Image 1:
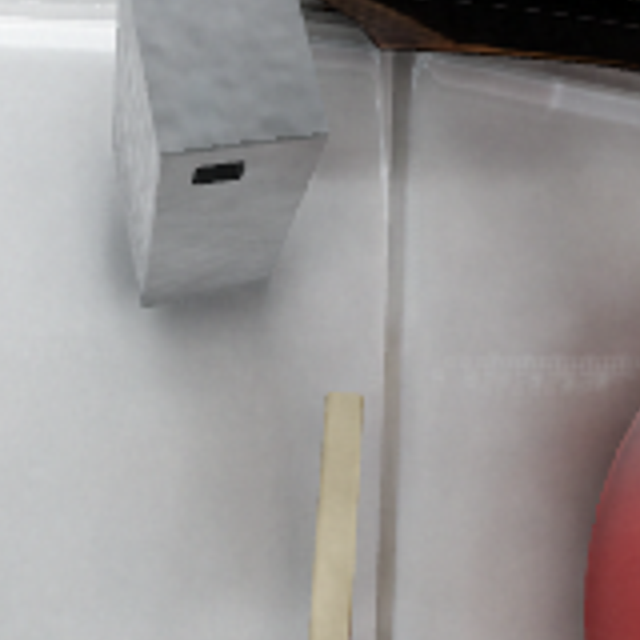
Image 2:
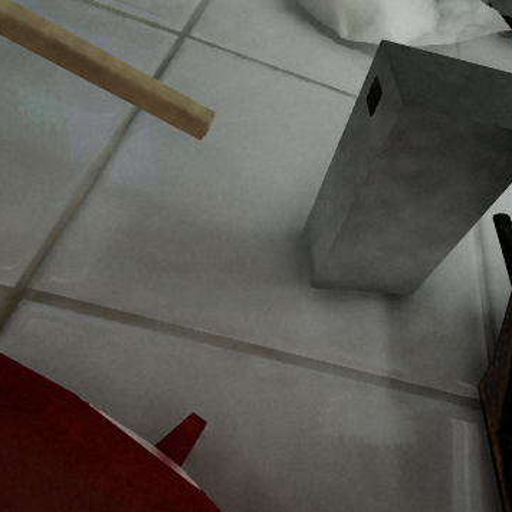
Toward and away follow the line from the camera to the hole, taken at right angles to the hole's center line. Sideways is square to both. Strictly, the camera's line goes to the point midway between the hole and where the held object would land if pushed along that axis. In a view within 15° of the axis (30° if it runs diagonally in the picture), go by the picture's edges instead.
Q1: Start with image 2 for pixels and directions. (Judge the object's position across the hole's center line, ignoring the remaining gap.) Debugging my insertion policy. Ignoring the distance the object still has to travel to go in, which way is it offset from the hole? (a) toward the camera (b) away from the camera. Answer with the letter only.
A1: a
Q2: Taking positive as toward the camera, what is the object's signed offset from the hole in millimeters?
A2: +5.4 mm
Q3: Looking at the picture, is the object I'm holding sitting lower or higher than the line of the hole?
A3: lower
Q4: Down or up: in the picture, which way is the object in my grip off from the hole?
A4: down
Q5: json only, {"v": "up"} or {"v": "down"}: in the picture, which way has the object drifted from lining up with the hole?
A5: {"v": "down"}
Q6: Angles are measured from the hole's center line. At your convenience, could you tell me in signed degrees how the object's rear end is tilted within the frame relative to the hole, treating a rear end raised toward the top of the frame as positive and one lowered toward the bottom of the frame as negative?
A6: +18°
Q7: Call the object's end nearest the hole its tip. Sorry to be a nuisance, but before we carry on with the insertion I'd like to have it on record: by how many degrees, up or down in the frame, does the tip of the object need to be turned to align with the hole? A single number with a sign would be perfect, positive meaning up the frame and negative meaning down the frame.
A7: +18°
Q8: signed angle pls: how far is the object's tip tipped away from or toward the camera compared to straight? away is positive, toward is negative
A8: -8°
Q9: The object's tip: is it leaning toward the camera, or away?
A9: toward
